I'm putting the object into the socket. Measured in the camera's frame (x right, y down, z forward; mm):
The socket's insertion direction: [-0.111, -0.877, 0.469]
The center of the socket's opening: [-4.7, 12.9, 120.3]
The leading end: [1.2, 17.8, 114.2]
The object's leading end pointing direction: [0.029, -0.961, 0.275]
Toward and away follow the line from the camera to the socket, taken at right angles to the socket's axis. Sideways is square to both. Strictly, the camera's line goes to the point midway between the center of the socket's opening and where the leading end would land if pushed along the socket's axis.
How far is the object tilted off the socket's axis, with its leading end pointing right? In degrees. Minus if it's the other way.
+8

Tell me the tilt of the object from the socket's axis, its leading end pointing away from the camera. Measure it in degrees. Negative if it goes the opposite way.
-12

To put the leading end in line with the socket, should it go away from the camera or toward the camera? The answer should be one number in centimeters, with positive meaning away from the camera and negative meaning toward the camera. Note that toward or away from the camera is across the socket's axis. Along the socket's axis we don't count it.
+0.30

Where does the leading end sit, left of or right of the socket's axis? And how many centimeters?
Right, 0.51 cm
